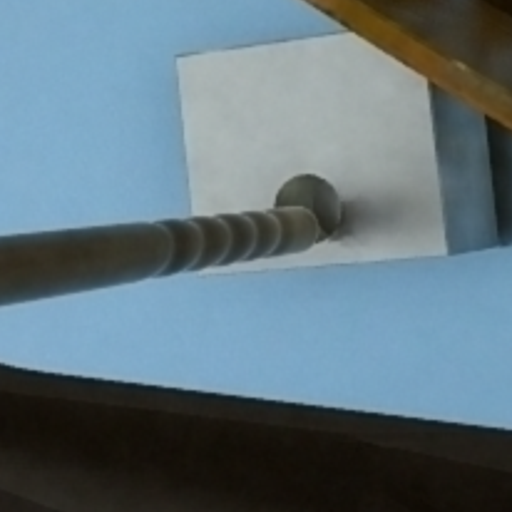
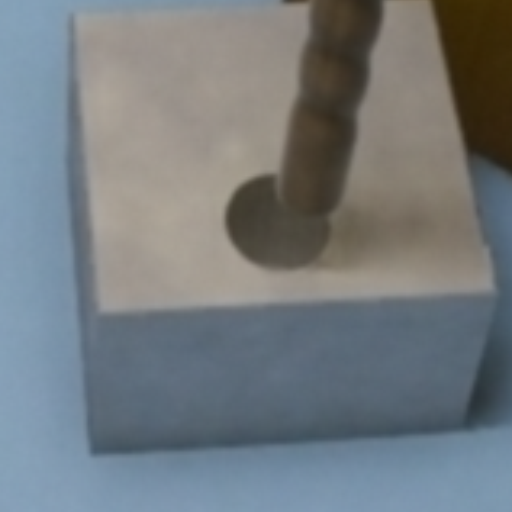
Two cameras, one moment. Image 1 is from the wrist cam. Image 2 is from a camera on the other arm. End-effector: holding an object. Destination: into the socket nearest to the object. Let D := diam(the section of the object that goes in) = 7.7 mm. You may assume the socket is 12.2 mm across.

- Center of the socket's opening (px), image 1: (307, 209)
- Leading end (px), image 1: (297, 229)
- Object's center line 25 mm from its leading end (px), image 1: (246, 236)
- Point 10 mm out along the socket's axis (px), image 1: (287, 210)
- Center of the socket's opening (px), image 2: (277, 221)
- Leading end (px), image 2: (309, 191)
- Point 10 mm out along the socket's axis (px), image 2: (284, 176)
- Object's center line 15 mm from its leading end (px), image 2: (324, 119)
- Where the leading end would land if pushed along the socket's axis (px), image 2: (301, 246)
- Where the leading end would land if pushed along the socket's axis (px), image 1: (321, 226)
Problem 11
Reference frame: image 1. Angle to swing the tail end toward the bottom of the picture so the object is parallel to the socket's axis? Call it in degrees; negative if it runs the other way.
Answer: -1
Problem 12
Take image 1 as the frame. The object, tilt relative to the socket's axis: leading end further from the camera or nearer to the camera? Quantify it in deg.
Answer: 1° further
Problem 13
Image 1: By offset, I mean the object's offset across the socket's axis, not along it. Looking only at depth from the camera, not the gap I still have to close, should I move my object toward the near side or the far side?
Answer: Toward the far side.
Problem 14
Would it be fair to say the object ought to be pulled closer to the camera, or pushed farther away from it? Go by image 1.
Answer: pushed
